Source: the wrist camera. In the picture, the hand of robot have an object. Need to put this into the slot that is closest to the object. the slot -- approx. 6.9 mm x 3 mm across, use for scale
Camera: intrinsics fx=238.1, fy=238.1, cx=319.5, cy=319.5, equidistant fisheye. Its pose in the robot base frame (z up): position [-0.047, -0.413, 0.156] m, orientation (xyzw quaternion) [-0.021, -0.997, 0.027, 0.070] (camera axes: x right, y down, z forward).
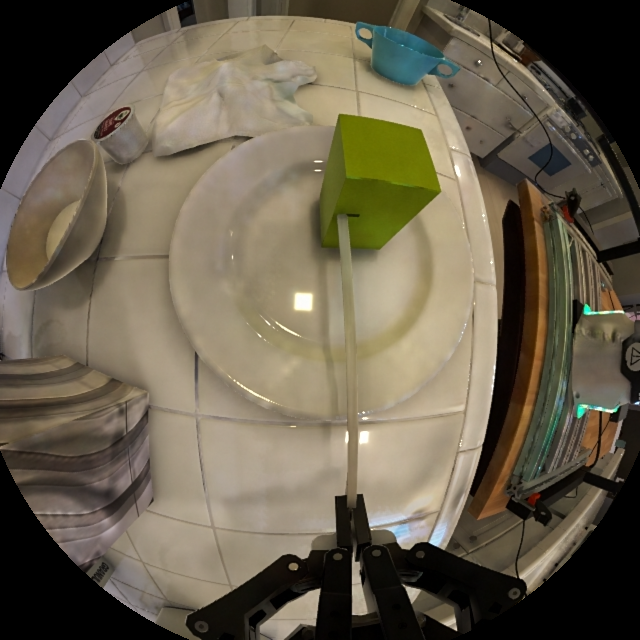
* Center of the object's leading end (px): [342, 214]
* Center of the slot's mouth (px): [352, 215]
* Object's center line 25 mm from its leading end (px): [345, 265]
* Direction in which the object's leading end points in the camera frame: [-0.04, -1.00, 0.04]
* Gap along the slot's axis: 1.3 mm
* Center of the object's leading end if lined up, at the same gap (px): [352, 217]
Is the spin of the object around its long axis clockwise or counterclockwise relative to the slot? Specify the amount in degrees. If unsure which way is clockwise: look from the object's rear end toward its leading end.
Unclear from this view: probably between 9° counterclockwise and 51° counterclockwise. A closer look or another angle would help.
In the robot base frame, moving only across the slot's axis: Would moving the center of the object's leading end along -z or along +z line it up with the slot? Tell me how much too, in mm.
2.1 mm -z
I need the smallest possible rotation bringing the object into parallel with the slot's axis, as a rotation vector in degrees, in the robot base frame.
[1, 0, -1]
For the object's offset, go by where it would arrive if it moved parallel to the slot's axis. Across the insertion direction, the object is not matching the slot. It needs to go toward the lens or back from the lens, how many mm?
Back from the lens, 3.7 mm.
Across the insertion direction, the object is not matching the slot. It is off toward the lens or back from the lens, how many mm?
Toward the lens, 3.7 mm.
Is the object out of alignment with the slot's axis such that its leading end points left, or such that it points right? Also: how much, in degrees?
0°
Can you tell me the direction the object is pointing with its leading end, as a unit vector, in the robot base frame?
[0.00, -1.00, 0.01]
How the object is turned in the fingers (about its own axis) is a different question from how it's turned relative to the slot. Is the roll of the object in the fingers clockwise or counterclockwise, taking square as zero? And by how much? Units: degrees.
Unclear from this view: somewhere between 17° clockwise and 25° counterclockwise. A closer look or another angle would help.
